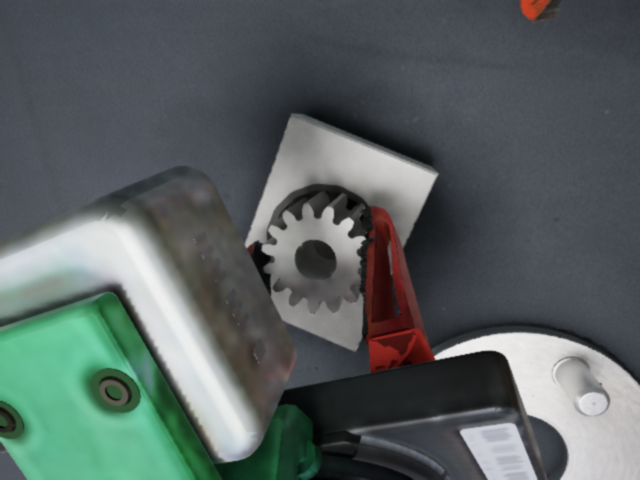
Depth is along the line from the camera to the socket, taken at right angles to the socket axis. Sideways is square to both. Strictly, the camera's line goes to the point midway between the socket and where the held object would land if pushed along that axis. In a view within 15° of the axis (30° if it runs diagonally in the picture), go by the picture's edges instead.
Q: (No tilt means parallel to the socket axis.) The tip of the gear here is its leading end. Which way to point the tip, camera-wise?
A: Away from the camera.

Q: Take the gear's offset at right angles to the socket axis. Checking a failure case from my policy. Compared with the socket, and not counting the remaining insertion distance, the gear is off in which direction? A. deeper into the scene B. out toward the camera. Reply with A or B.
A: B

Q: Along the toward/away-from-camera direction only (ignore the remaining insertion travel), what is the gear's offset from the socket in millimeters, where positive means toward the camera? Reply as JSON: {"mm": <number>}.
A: {"mm": 3}

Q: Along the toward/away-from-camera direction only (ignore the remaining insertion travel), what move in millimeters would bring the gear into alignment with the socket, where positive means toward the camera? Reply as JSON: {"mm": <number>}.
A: {"mm": -3}

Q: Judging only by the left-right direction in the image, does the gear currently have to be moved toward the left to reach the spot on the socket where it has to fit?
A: Yes

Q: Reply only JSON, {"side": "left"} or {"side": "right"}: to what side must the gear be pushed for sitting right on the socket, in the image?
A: {"side": "left"}

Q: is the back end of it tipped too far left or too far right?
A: left

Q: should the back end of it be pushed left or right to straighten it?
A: right
